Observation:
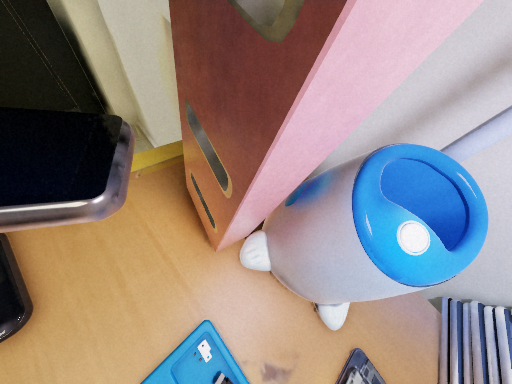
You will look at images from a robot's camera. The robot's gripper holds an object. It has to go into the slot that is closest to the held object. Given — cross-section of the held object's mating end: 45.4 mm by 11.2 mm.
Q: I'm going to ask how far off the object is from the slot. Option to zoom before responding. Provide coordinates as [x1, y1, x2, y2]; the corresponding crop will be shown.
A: [0, 0, 300, 300]
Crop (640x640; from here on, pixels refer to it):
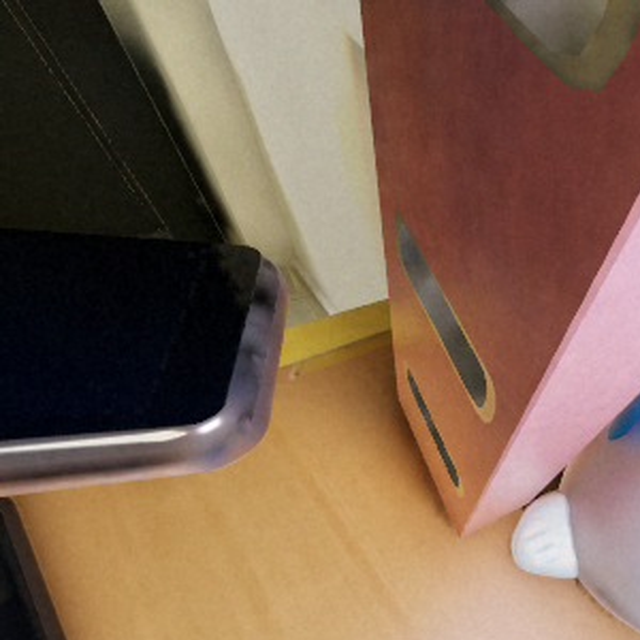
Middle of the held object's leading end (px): (278, 342)
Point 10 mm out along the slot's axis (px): (389, 320)
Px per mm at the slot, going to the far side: 1.4
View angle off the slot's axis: 73°
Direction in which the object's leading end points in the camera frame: [0.92, -0.09, 0.37]
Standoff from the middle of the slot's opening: 28.6 mm
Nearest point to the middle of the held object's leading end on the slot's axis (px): (276, 339)

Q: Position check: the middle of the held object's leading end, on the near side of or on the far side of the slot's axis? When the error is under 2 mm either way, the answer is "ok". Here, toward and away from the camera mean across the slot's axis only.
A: ok

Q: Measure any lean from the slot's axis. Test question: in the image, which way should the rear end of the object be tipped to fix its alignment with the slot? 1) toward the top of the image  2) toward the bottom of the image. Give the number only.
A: 2

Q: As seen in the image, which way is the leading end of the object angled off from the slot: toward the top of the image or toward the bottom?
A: bottom

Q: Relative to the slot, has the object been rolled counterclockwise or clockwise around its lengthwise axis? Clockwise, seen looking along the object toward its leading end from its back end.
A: Counterclockwise

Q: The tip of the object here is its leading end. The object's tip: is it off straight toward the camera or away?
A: Toward, by 11°.

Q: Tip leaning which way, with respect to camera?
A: Toward the camera.
